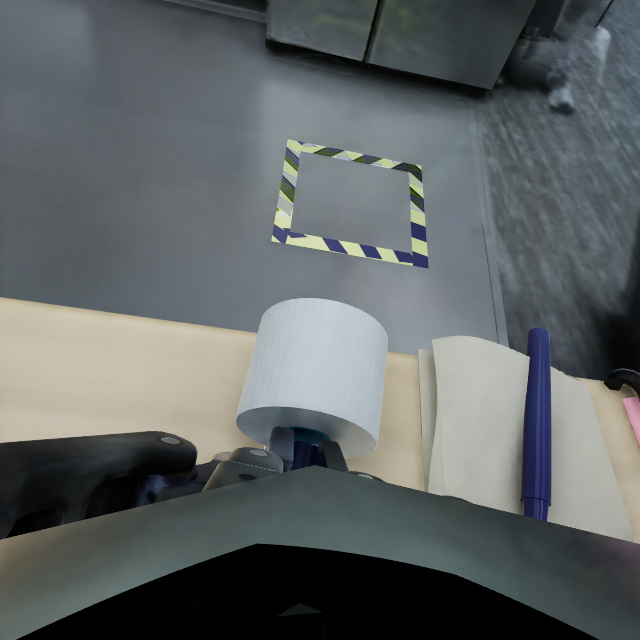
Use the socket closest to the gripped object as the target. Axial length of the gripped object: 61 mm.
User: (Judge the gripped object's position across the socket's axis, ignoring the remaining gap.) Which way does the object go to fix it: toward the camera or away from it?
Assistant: Toward the camera, 2.9 mm.
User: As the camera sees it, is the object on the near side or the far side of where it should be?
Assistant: the far side
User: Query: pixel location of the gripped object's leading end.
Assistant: (303, 447)
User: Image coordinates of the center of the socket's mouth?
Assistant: (305, 435)
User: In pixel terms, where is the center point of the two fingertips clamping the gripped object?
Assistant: (298, 469)
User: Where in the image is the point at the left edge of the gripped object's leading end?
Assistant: (284, 444)
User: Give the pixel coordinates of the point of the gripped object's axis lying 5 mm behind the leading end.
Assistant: (300, 463)
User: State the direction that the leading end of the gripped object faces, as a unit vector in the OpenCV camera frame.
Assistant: [0.16, -0.85, 0.50]
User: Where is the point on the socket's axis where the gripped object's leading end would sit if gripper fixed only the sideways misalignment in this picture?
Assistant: (303, 444)
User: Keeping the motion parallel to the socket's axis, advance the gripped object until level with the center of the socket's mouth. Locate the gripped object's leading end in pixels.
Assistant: (305, 438)
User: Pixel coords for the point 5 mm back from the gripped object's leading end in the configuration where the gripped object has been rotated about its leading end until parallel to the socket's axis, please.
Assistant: (300, 463)
